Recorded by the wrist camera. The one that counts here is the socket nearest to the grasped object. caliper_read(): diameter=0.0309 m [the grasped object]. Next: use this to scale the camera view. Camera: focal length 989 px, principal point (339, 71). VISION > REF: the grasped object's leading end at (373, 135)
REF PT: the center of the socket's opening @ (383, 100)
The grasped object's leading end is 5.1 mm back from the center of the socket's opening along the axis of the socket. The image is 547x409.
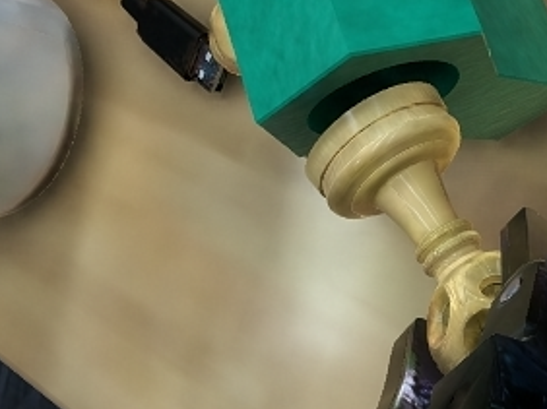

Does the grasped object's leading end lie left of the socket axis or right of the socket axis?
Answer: left
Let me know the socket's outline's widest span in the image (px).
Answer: 161 px
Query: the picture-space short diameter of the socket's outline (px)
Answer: 56 px
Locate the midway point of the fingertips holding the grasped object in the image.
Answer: (497, 306)
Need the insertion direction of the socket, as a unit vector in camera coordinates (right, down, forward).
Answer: [-0.30, -0.87, 0.39]
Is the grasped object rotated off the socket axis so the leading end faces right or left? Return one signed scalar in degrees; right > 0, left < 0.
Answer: -14
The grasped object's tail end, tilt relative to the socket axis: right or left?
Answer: right
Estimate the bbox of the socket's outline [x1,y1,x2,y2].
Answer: [307, 60, 459, 136]
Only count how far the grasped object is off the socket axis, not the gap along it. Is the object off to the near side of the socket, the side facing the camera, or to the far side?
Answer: far
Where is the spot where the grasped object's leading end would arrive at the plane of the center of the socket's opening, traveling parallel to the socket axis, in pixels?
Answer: (365, 112)
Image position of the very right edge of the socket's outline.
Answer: (459, 73)
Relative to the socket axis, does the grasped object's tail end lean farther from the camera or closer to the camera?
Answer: closer
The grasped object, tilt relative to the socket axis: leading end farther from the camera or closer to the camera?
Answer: farther
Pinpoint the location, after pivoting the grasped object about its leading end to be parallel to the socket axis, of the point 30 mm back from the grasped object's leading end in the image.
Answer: (423, 280)
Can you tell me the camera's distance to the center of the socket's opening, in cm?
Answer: 19.5 cm
